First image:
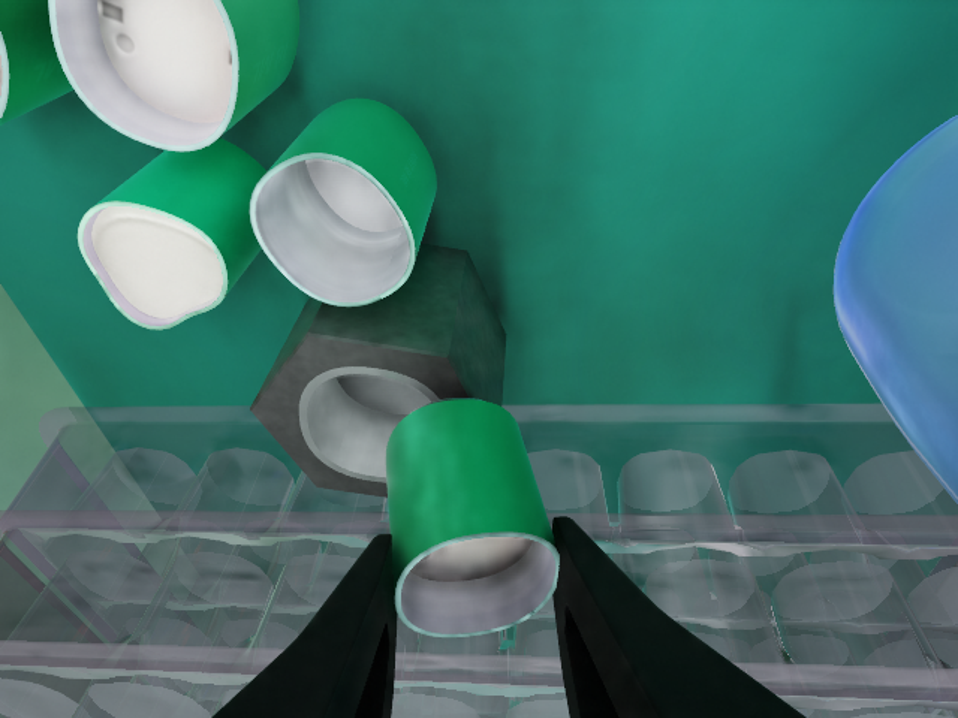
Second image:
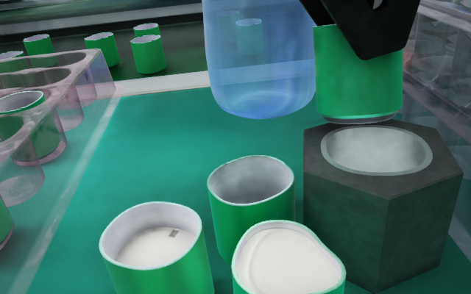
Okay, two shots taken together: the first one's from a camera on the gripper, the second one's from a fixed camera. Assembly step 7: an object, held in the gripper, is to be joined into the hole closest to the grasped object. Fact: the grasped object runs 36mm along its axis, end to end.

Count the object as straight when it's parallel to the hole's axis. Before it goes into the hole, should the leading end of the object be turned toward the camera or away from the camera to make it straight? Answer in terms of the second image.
away
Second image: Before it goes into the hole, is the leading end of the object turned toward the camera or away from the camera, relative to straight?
toward
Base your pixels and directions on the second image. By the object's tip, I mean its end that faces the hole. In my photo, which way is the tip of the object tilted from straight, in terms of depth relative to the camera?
Toward the camera
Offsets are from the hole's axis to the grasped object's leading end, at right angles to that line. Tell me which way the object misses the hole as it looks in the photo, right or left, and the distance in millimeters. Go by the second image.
Left, 6 millimeters
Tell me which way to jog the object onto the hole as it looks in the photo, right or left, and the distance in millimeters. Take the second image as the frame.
Right, 6 millimeters
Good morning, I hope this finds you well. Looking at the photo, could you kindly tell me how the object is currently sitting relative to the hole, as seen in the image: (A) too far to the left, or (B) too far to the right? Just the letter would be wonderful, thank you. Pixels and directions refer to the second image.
A
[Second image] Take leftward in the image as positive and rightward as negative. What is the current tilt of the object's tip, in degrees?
-5°
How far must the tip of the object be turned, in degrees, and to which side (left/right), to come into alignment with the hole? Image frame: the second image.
5 degrees, left
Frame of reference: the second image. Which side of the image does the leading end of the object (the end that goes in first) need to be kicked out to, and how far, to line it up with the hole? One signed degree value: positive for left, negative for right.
5°
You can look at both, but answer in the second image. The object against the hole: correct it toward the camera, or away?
toward the camera
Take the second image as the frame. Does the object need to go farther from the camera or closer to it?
Closer to the camera, by 16 mm.
